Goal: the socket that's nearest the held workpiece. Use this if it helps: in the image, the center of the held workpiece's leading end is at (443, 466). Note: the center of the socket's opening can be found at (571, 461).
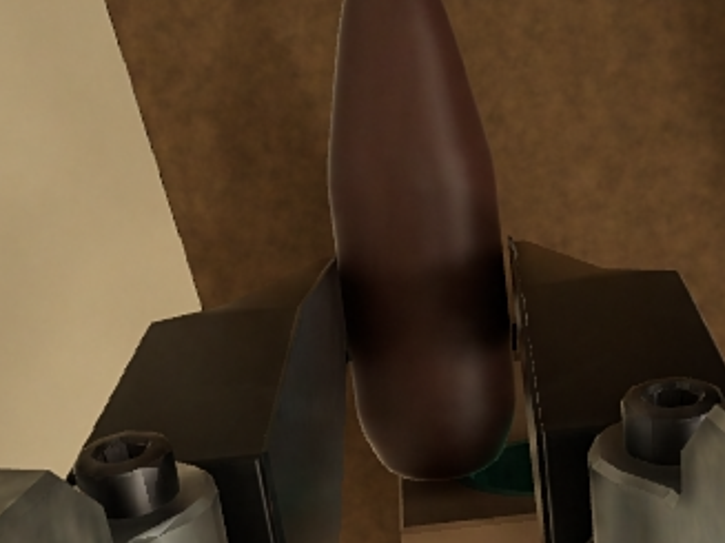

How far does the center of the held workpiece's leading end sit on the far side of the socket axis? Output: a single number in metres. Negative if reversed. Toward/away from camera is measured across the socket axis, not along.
0.001

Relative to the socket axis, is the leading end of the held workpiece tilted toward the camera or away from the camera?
Away

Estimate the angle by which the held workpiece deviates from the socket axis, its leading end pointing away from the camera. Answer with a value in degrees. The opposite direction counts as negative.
3.7

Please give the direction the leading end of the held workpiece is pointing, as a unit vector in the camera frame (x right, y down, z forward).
[0.11, 0.97, 0.24]

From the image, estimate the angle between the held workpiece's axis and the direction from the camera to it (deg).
71.5

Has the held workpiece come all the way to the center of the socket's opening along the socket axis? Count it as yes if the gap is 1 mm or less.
Yes

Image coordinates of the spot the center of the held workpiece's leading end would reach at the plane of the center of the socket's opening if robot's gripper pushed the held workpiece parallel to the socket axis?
(444, 470)

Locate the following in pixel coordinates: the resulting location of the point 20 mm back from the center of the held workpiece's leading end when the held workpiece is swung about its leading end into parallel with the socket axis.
(424, 281)
